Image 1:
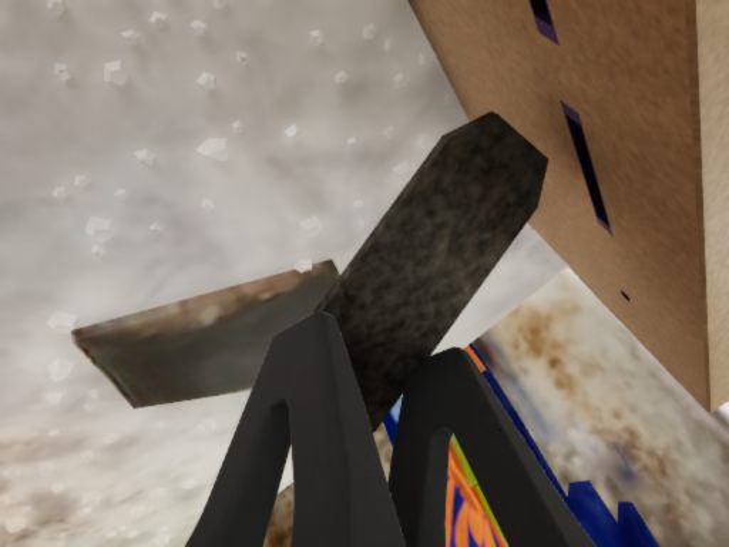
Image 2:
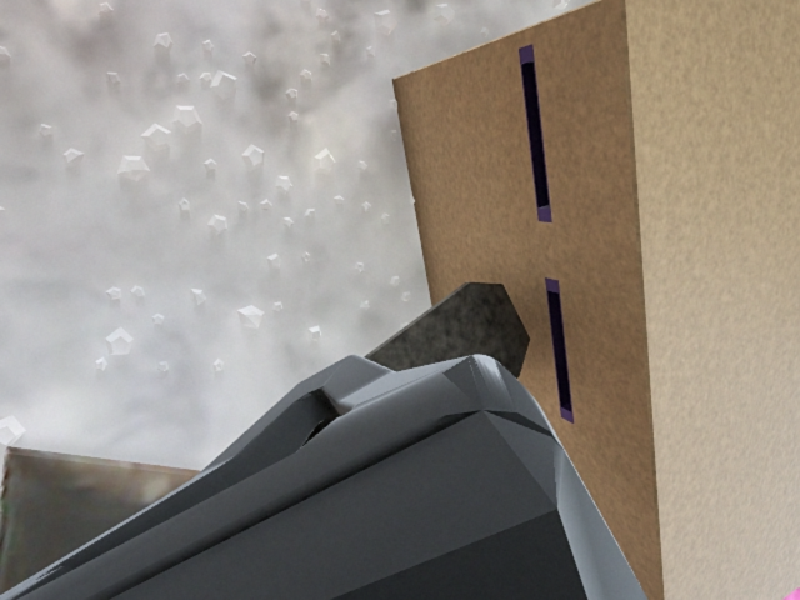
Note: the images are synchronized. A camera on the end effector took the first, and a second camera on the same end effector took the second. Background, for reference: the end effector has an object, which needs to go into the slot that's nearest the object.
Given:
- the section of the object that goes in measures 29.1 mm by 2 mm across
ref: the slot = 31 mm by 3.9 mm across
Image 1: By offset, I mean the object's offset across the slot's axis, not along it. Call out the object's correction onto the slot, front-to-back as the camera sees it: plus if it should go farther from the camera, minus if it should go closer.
+3.1 mm
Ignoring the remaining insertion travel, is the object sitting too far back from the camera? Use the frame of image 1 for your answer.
No.
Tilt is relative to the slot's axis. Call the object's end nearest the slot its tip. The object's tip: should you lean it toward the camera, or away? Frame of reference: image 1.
away
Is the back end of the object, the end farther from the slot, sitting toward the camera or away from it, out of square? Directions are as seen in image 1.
Away from it
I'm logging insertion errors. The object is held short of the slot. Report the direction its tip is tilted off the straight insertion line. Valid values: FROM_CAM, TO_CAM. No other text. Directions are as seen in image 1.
TO_CAM
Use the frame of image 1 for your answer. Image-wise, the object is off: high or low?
High
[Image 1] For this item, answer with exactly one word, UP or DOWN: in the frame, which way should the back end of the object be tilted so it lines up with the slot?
UP
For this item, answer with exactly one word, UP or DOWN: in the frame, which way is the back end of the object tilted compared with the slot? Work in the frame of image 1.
DOWN
